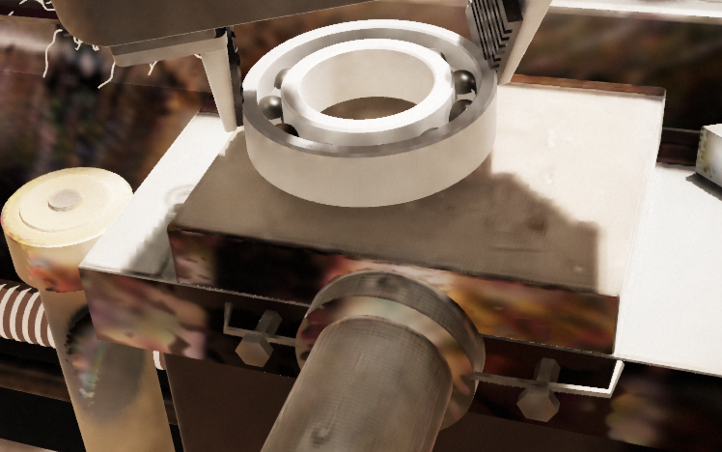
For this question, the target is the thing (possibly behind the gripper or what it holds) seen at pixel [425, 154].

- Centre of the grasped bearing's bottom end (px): (370,132)
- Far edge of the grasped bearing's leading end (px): (369,68)
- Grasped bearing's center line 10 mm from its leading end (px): (367,102)
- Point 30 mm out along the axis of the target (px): (422,60)
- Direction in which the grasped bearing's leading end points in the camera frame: [0.12, 0.77, 0.63]
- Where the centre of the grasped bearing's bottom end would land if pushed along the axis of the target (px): (370,146)
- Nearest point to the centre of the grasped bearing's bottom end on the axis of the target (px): (424,140)
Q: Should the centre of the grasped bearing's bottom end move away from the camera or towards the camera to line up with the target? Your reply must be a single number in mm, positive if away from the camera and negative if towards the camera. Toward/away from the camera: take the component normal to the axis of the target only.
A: -5.7
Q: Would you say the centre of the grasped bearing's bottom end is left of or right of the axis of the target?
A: Left
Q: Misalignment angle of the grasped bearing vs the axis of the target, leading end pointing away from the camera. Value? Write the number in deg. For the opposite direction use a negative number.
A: +1
